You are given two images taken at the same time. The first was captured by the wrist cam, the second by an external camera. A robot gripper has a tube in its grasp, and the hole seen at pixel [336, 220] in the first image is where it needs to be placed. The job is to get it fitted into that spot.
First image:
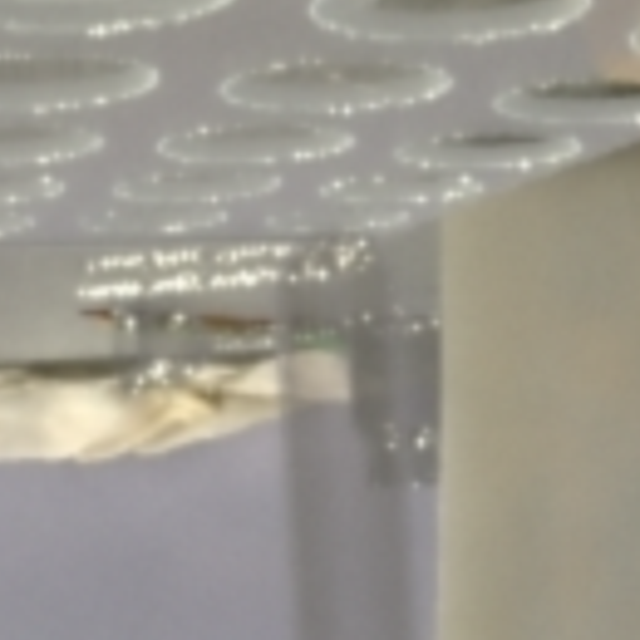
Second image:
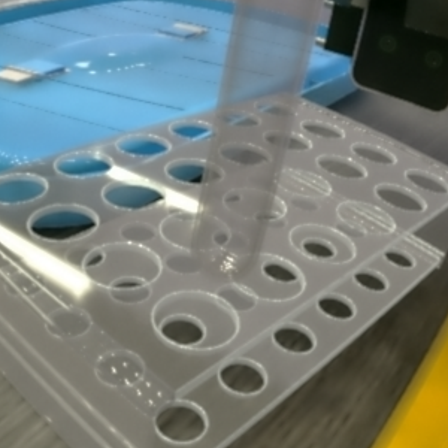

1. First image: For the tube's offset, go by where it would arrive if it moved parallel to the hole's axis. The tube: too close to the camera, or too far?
Too close

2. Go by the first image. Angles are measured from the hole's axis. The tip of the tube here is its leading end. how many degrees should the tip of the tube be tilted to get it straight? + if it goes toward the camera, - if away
+6°
